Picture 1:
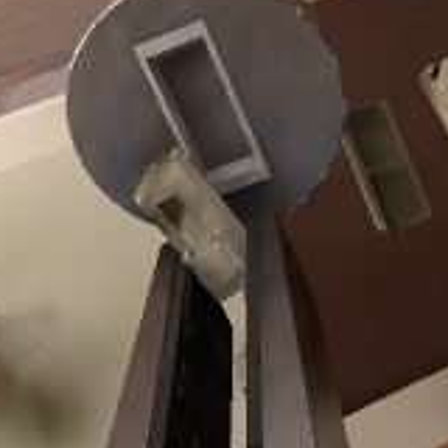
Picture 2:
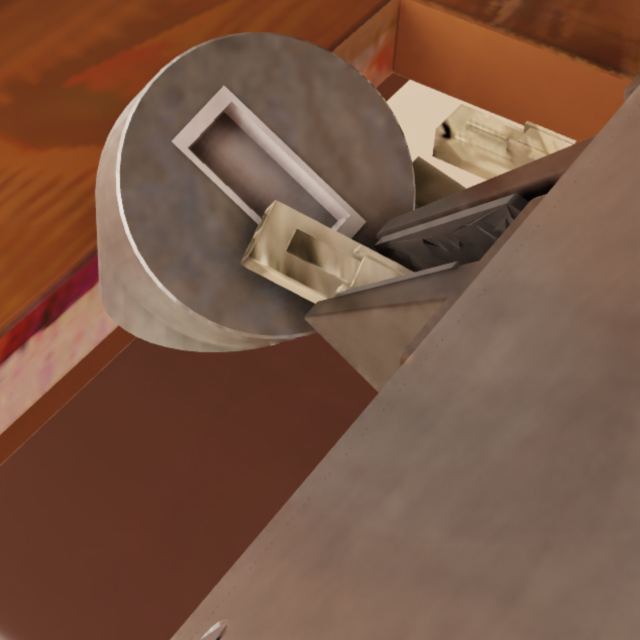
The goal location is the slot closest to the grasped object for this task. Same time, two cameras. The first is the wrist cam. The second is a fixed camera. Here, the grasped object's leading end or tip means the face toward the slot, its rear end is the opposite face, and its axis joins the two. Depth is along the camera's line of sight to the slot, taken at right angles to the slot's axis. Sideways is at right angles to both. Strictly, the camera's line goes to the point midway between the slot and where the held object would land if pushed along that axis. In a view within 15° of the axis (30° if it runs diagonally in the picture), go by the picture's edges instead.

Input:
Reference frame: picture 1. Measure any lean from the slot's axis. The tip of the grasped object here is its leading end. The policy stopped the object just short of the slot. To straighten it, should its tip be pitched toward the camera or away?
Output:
Its tip should be pitched toward the camera.
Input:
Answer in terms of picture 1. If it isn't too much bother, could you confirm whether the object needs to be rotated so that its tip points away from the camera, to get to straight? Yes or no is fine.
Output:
No
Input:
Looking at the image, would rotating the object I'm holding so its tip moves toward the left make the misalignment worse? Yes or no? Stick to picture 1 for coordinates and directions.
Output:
No
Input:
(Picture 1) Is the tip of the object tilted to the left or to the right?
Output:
The tip is tilted to the right.
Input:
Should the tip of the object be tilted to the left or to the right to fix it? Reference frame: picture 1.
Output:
The tip should be tilted to the left.
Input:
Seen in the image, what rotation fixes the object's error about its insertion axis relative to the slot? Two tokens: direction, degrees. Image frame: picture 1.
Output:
clockwise 16
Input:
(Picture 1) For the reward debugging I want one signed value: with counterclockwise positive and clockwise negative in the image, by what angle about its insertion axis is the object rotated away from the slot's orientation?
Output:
16°
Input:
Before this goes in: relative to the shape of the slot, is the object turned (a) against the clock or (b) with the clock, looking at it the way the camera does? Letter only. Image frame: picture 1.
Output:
a
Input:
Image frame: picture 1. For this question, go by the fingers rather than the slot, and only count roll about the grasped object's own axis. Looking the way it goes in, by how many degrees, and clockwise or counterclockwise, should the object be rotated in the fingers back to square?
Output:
It should be rotated 16° clockwise back to square.
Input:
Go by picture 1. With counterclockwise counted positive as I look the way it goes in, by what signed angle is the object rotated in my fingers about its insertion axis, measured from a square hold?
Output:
16°
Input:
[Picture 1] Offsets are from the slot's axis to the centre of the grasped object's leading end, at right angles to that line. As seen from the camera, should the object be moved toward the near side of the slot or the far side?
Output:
near
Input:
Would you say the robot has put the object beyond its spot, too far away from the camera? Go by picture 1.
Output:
Yes
